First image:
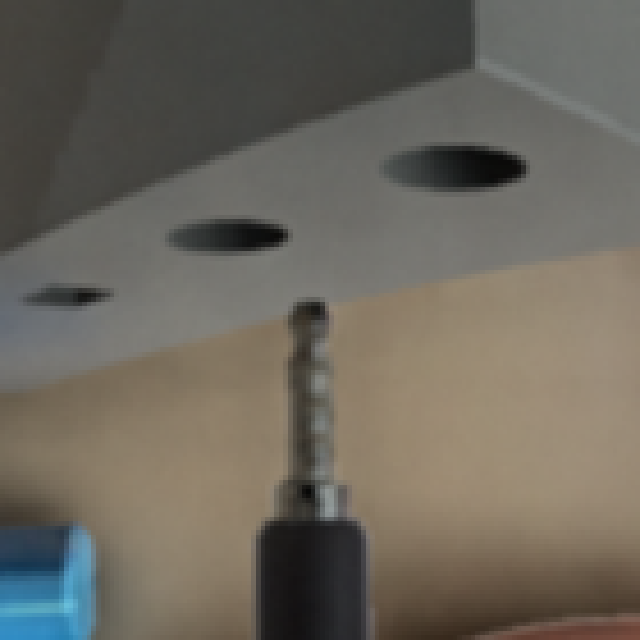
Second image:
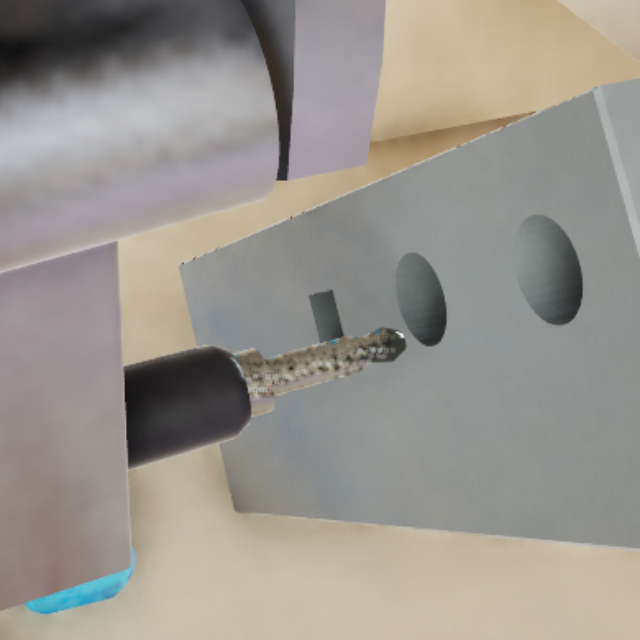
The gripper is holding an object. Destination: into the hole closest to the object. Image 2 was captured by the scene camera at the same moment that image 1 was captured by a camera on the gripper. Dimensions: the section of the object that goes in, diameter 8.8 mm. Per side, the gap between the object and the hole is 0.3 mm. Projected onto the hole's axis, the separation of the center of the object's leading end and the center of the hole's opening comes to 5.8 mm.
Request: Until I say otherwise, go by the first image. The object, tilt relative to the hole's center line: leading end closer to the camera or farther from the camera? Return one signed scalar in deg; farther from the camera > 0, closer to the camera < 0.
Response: -4
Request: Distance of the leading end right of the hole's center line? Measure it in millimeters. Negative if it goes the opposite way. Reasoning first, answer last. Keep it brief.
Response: Leading end at (309, 299), hole at (227, 237)
Gap along the axis ≈ 5.8 mm
Pushed straight in, it lands at (308, 229)
Its miss has a component of 81.3 px right
Scale that way ≈ 13.29 px/mm
Offset = 81.3 / 13.29 = 6.1 mm
Answer: 6.1
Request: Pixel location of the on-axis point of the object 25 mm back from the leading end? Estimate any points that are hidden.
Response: (312, 619)
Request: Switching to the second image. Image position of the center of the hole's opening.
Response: (420, 299)
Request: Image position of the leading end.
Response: (402, 340)
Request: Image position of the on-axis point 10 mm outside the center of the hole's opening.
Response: (330, 319)
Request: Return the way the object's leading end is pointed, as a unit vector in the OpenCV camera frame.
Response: [0.95, -0.22, 0.23]
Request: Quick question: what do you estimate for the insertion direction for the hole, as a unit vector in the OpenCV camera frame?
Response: [0.95, -0.16, 0.28]
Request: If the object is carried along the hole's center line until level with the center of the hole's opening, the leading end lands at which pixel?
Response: (456, 327)
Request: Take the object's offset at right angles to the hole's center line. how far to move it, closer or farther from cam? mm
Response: farther, 5.4 mm
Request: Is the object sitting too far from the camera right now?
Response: No
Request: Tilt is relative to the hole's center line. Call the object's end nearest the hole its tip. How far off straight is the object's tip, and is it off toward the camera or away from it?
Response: 3°, toward the camera
